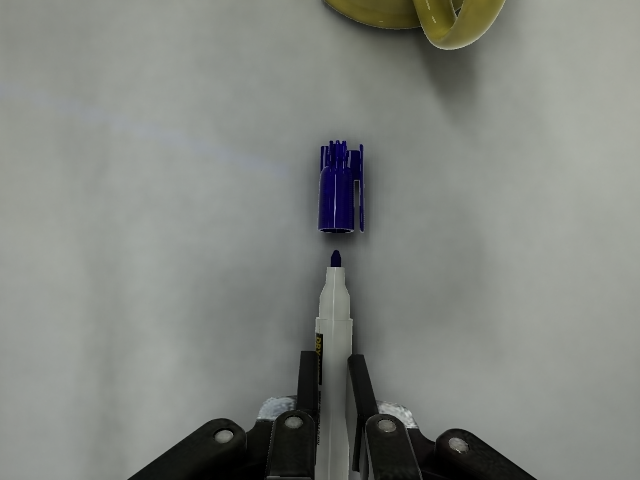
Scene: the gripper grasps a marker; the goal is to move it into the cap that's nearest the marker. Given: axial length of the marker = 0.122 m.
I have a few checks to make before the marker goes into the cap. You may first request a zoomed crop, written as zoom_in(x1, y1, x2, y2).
zoom_in(270, 220, 380, 330)
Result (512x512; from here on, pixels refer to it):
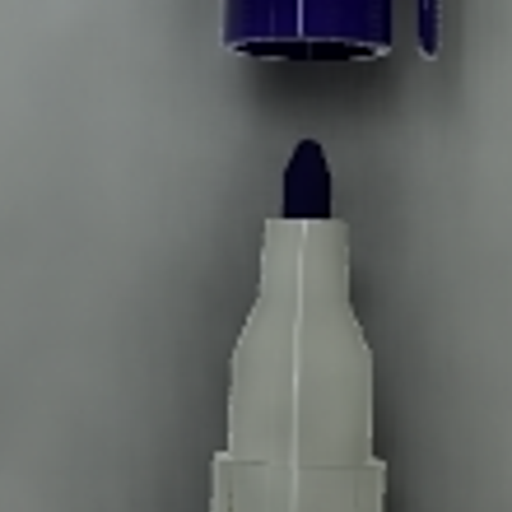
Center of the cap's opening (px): (305, 50)
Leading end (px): (308, 137)
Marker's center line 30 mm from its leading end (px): (298, 475)
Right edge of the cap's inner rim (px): (377, 51)
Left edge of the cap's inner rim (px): (234, 48)
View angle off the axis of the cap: 82°
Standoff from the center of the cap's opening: 8.3 mm
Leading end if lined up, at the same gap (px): (303, 139)
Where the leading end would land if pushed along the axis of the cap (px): (310, 46)
